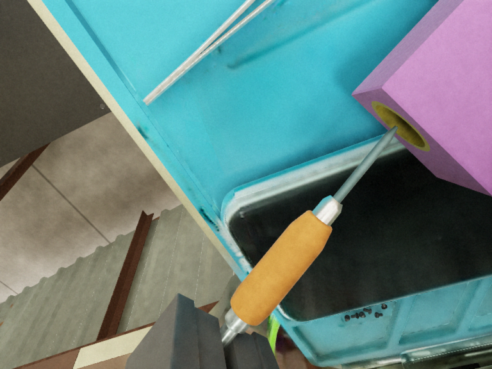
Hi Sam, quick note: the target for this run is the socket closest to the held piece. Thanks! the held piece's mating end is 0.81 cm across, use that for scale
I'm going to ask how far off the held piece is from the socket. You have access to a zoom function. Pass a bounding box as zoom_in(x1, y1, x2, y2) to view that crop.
zoom_in(290, 80, 460, 250)
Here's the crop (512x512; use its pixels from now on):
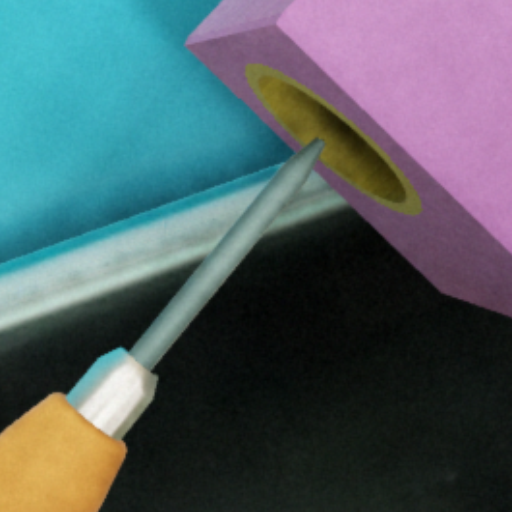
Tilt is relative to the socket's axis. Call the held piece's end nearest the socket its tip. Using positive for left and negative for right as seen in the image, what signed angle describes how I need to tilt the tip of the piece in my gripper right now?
-5°
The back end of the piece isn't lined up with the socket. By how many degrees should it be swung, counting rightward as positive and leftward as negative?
-5°
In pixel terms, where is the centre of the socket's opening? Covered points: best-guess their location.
(329, 139)
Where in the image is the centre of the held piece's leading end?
(322, 138)
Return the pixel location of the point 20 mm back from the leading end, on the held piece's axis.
(137, 364)
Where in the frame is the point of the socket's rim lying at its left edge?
(258, 78)
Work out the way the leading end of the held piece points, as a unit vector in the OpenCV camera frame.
[0.59, -0.78, -0.17]
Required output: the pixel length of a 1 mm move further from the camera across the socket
3.3
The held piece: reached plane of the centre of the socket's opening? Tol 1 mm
Yes
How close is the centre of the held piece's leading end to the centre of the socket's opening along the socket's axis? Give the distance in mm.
0.3 mm
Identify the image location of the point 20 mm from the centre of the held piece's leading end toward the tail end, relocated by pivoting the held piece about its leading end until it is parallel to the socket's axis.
(117, 347)
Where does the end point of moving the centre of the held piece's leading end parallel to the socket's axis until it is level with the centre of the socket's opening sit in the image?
(325, 135)
